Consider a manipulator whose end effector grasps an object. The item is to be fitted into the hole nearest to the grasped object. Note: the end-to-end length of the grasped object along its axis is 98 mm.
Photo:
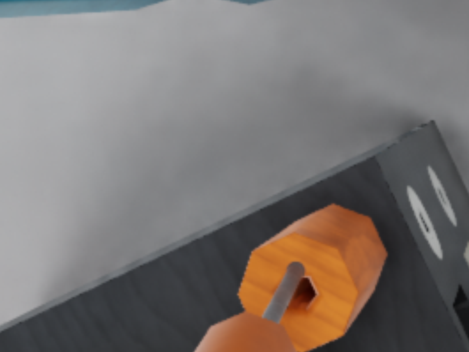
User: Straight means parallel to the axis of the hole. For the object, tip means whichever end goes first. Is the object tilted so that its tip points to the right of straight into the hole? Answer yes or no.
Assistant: no
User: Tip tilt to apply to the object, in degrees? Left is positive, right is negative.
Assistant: -3°
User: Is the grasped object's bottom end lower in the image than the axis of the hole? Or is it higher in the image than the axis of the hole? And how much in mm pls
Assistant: Higher, 5.4 mm
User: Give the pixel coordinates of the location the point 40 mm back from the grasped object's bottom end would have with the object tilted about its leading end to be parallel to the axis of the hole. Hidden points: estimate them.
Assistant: (244, 315)
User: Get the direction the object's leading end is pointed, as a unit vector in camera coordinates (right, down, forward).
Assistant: [0.15, -0.21, 0.97]
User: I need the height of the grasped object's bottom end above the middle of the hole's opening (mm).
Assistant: 2.7 mm
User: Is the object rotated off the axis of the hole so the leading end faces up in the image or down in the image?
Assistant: Up
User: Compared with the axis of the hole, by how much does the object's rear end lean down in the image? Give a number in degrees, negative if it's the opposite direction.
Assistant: 6
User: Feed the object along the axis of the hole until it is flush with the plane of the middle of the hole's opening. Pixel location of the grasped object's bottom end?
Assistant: (300, 265)
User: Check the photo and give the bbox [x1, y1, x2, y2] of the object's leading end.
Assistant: [287, 259, 306, 277]
